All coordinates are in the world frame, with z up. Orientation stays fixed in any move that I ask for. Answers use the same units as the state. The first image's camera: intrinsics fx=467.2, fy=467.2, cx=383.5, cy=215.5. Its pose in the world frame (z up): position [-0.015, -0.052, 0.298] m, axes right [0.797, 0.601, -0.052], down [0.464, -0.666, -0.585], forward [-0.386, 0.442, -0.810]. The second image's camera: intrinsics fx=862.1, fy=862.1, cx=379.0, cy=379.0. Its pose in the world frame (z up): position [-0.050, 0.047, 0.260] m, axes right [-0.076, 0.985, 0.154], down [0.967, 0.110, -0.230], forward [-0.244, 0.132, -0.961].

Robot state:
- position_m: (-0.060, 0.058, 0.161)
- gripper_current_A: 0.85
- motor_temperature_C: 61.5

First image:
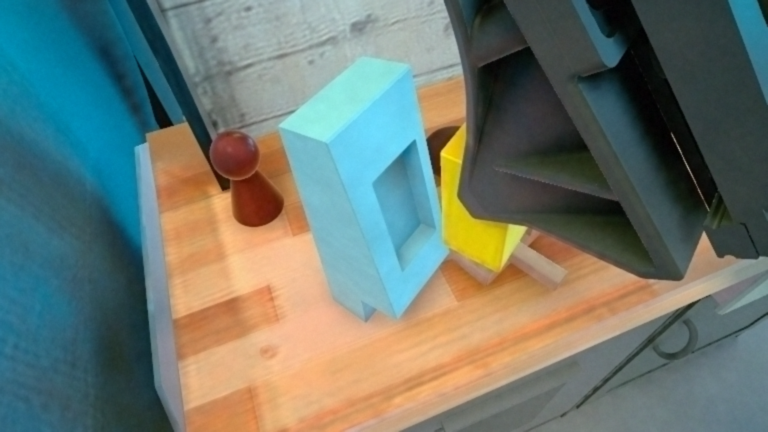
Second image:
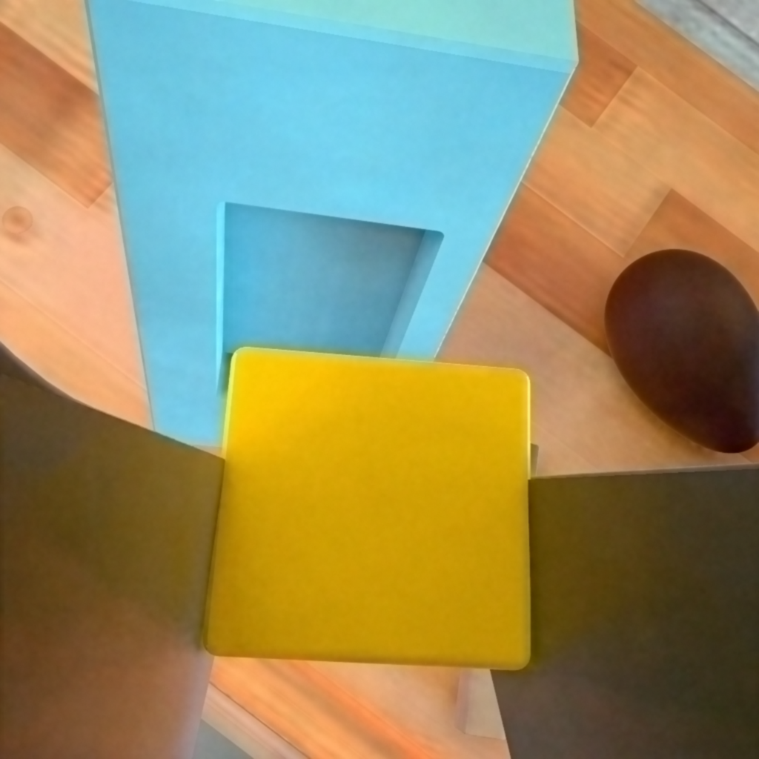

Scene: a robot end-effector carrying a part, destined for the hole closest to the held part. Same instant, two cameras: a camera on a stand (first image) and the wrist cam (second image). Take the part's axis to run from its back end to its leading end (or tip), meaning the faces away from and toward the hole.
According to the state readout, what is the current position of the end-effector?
(-0.060, 0.058, 0.161)

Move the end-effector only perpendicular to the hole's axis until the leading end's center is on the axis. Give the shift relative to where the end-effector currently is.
(0.006, -0.006, -0.025)

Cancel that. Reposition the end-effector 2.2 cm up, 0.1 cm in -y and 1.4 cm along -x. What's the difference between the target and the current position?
(-0.014, -0.001, 0.022)
